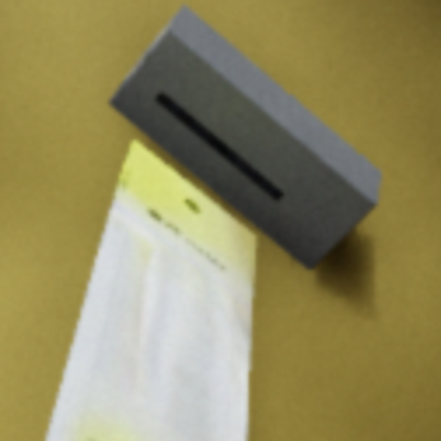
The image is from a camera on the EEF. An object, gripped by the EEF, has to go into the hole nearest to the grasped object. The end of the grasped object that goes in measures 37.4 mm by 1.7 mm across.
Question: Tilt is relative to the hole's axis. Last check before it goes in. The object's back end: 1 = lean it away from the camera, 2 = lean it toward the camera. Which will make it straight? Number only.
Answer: 1
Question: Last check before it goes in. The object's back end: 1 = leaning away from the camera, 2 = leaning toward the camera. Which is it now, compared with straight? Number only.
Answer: 2
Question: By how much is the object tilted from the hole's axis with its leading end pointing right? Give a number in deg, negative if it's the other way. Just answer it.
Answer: -5
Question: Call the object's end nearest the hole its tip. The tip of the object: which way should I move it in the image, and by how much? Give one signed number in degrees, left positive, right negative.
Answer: -5°
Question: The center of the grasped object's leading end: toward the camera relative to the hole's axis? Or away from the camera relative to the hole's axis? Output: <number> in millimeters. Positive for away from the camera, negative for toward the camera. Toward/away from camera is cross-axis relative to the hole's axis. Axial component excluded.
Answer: 7.3
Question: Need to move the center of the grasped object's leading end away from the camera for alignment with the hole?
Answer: No
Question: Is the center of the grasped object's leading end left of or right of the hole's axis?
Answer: Left
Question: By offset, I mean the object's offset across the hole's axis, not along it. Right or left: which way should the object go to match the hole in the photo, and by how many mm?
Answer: Right, 1.7 mm
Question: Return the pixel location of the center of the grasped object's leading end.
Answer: x=194, y=190
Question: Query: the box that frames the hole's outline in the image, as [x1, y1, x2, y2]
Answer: [154, 90, 284, 201]
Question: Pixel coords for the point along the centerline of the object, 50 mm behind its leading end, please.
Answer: x=182, y=273
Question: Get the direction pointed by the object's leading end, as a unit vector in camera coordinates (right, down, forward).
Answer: [0.15, -0.48, 0.86]
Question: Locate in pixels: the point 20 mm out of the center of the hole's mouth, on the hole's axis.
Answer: x=208, y=175
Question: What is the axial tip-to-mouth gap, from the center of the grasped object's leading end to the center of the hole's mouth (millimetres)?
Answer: 13.0 mm
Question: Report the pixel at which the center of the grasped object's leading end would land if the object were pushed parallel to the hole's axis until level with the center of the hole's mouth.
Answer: x=202, y=171
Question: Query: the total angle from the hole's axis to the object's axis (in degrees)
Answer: 5 degrees
